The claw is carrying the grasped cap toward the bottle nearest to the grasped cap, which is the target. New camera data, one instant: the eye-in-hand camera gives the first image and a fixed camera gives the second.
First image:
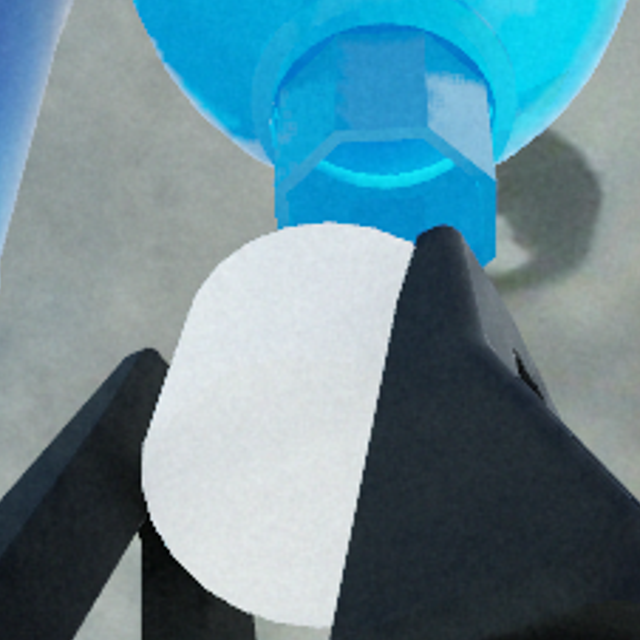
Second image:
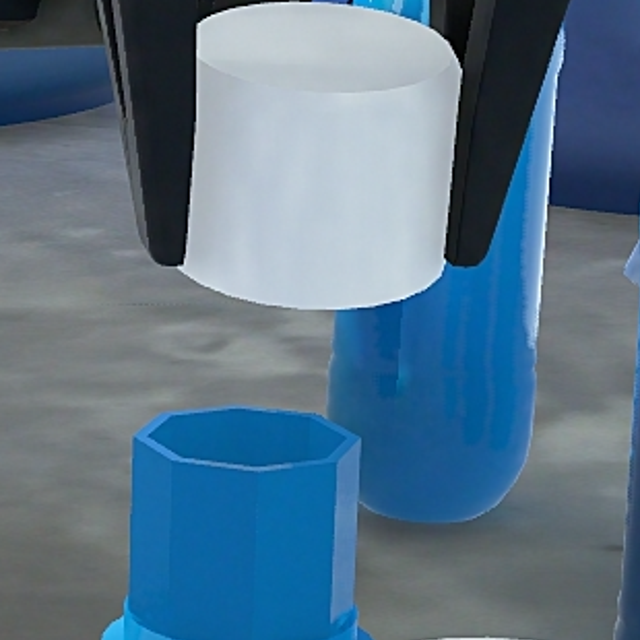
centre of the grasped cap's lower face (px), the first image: [335, 363]
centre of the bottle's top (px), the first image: [386, 223]
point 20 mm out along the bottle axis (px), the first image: [388, 337]
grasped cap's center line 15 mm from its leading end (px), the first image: [321, 443]
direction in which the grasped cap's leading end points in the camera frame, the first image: [0.06, -0.49, 0.87]
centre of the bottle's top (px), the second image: [247, 436]
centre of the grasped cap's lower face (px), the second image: [305, 251]
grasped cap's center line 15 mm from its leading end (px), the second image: [314, 124]
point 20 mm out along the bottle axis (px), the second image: [253, 263]
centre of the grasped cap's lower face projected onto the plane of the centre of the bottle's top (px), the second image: [297, 438]
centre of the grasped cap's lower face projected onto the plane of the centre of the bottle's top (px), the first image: [337, 239]
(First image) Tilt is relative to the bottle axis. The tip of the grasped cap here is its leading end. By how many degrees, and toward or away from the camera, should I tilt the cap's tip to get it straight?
8.9 degrees, toward the camera.
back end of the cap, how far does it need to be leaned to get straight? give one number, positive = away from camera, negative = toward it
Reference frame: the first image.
+8.9°
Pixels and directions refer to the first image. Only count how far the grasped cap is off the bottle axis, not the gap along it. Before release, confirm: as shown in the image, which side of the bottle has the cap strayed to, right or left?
Left
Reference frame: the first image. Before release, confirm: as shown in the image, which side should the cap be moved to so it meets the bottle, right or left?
Right
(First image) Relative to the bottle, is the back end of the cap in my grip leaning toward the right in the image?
No
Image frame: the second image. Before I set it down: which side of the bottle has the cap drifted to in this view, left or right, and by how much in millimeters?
Right, 5.7 millimeters
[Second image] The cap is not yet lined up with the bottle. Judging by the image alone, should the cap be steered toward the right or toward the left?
Toward the left
